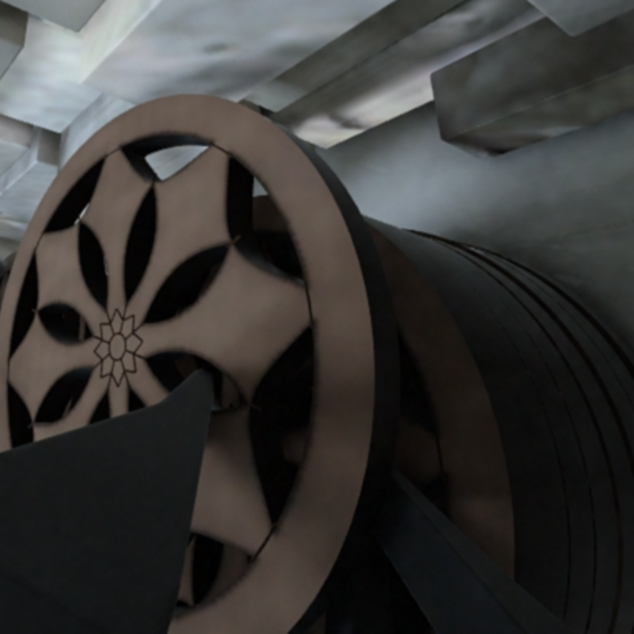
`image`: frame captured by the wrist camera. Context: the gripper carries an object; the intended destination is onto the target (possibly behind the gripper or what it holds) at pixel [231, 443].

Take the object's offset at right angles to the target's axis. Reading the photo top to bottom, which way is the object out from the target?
Toward the top
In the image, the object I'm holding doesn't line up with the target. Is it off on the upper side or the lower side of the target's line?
upper
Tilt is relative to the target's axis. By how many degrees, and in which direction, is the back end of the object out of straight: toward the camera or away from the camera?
9°, toward the camera
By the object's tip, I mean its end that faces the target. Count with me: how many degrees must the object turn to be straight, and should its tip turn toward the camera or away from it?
9 degrees, toward the camera.
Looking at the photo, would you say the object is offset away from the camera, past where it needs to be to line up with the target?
Yes
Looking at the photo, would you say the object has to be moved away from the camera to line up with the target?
No
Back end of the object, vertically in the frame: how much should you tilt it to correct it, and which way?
2°, up
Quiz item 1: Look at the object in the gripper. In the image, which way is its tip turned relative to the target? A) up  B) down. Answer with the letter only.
A
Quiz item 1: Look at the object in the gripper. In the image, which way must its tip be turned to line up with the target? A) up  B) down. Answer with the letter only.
B
